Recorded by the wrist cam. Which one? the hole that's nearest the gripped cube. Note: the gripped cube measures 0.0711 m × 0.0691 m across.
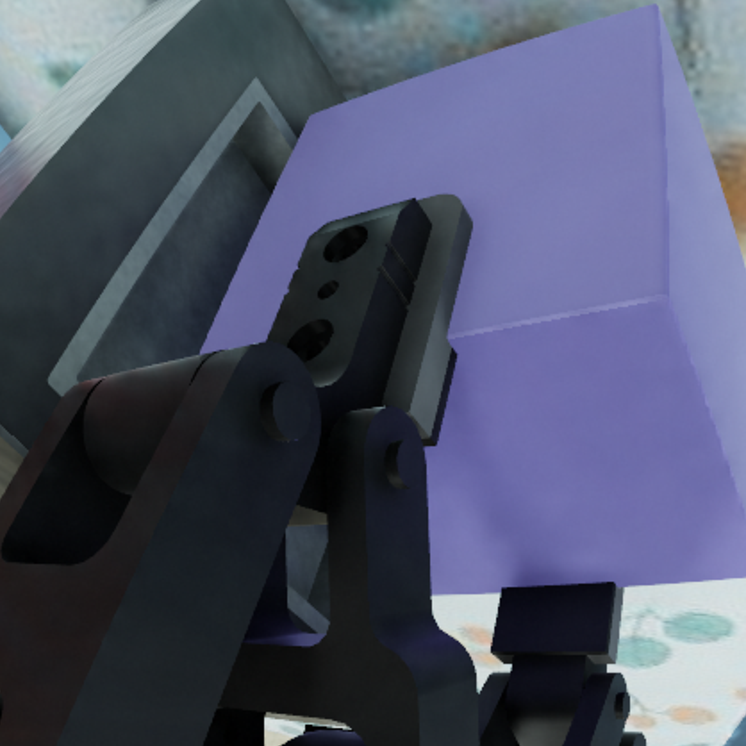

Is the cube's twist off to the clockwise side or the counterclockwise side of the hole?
counterclockwise
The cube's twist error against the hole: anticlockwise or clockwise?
The twist error is anticlockwise.
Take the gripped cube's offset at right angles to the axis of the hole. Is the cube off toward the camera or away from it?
away
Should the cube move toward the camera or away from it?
toward
